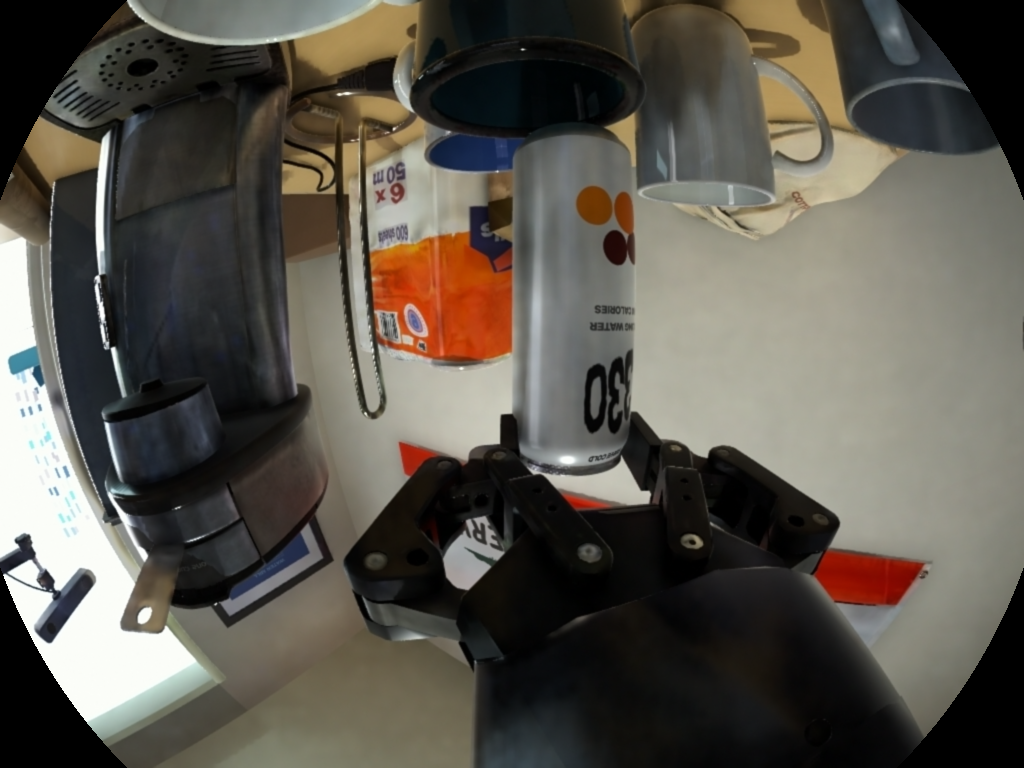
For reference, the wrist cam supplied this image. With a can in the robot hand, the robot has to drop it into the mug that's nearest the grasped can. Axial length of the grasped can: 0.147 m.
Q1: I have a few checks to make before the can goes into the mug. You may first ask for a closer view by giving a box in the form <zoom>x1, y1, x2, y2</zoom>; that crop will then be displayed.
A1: <zoom>280, 60, 910, 690</zoom>
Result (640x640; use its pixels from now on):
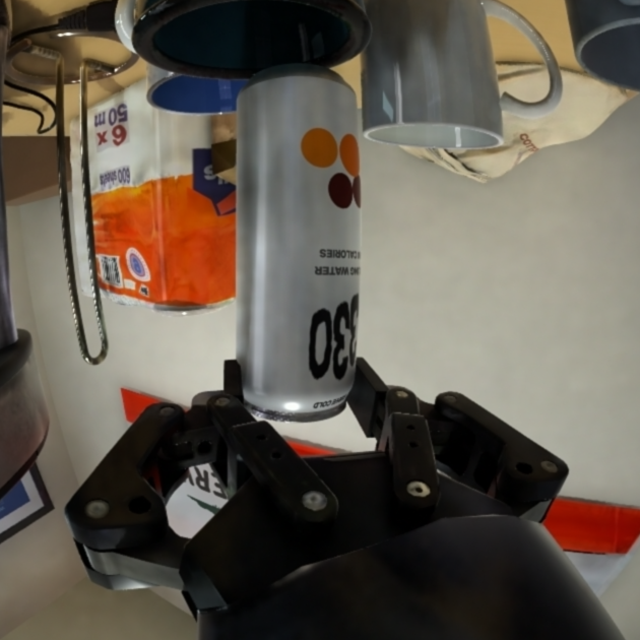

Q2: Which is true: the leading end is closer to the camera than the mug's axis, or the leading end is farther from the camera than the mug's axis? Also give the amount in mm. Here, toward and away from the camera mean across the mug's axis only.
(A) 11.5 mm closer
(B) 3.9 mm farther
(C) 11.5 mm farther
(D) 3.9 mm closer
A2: C

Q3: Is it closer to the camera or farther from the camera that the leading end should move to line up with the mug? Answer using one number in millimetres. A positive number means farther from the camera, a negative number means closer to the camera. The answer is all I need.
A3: -11.5

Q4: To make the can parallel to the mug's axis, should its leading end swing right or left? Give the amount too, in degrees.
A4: left, 0.7°

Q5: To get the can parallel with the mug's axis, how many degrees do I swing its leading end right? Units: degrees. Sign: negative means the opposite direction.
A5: -0.7

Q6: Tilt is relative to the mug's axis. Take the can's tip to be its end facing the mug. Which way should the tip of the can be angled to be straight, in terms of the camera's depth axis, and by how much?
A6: Toward the camera, 9.4°

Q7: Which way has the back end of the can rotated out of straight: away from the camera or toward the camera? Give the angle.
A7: Toward the camera, 9.4°

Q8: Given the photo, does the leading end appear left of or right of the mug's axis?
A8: right

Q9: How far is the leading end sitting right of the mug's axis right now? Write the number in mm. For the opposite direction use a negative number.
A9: 19.0

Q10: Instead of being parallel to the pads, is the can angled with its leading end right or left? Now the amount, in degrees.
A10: left, 0.7°

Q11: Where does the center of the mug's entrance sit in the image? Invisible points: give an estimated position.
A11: [250, 44]

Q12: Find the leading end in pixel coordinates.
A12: [295, 86]

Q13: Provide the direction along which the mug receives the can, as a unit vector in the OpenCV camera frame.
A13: [-0.04, -0.95, -0.32]

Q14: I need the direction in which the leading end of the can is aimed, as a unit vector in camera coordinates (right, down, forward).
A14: [-0.01, -0.99, -0.16]

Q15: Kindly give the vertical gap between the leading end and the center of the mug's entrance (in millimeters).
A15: 17.7 mm

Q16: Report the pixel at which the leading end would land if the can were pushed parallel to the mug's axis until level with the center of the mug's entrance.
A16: [293, 52]

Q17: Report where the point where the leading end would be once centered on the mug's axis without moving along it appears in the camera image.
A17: [252, 80]
